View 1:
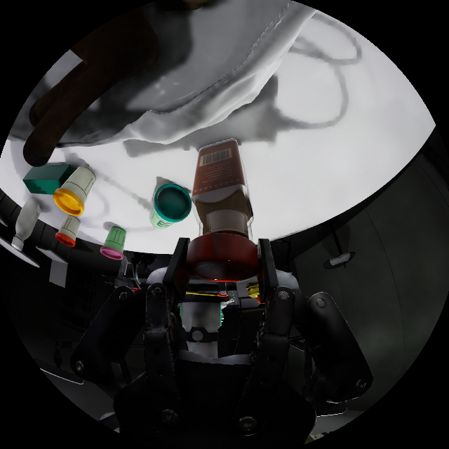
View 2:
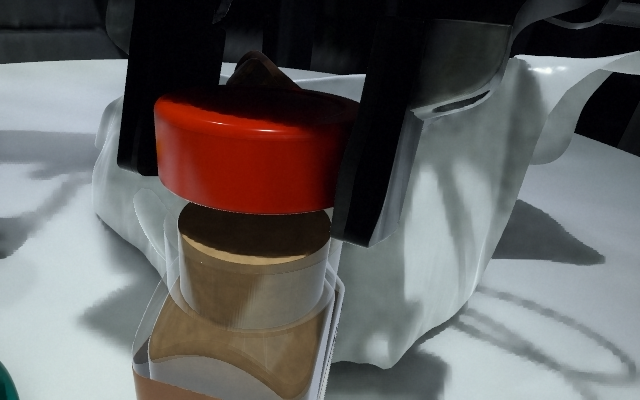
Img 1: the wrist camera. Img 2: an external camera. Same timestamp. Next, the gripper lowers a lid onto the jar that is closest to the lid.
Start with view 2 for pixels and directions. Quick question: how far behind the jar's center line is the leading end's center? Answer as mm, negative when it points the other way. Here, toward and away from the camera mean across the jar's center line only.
5.9
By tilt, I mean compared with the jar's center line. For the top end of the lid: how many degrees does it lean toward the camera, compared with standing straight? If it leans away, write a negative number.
-4°
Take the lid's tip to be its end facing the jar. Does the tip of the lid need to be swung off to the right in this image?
No.
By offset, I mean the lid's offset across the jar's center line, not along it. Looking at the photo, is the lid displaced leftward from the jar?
No
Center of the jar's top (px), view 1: (225, 242)
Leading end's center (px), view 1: (222, 250)
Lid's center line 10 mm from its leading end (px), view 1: (221, 265)
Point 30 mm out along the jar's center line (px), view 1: (227, 285)
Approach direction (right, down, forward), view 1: [-0.03, -0.83, 0.55]
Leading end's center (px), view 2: (266, 170)
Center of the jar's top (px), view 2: (257, 218)
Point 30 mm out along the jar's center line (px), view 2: (265, 78)
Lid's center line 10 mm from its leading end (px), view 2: (267, 126)
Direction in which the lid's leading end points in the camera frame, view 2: [-0.08, 0.91, 0.41]
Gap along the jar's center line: 8.8 mm
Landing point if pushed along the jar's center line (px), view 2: (264, 205)
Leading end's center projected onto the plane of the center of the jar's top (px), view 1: (222, 238)
